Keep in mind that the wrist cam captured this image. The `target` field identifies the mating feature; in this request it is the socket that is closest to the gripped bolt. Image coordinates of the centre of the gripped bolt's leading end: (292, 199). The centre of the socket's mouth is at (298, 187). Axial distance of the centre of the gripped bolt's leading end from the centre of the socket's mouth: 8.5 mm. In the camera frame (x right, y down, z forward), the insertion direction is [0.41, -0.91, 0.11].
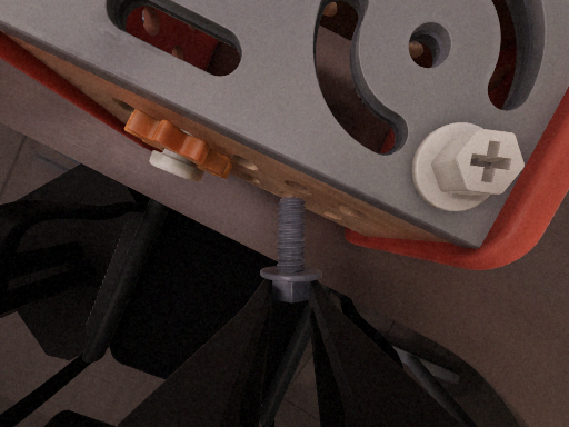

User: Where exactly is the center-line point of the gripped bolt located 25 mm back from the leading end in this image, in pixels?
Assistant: (292, 244)
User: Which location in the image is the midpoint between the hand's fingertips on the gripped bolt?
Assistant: (290, 285)
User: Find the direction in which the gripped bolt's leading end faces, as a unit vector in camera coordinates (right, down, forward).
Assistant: [0.02, -0.99, 0.13]
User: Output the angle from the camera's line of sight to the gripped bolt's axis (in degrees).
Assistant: 78
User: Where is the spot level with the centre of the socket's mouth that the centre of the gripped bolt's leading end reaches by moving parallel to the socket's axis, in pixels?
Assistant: (298, 185)
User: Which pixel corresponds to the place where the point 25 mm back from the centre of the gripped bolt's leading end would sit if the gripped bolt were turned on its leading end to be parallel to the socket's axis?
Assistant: (274, 240)
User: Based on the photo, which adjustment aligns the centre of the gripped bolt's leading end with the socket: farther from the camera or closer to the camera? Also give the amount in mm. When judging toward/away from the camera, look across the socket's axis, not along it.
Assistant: Unclear from this view: probably between 1.0 mm closer and 10.0 mm farther. A closer look or another angle would help.
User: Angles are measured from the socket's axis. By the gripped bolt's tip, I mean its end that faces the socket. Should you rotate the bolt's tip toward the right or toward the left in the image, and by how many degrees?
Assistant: Toward the right, 23°
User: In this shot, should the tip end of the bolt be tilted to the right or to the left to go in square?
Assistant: It should be tilted to the right.
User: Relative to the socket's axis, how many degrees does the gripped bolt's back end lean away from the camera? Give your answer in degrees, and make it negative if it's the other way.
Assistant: -2
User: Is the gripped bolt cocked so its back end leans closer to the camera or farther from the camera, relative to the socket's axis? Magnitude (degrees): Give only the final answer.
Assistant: 2 degrees closer
